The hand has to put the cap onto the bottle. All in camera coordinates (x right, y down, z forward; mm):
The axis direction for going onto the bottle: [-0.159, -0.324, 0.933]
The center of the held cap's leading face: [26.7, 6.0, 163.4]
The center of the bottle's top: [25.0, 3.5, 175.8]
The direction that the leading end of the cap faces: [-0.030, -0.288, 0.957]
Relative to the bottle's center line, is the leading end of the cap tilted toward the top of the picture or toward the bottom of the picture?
Down

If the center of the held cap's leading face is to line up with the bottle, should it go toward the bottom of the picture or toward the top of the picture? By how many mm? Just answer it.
1.8 mm down

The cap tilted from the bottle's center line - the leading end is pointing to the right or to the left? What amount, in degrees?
7° right
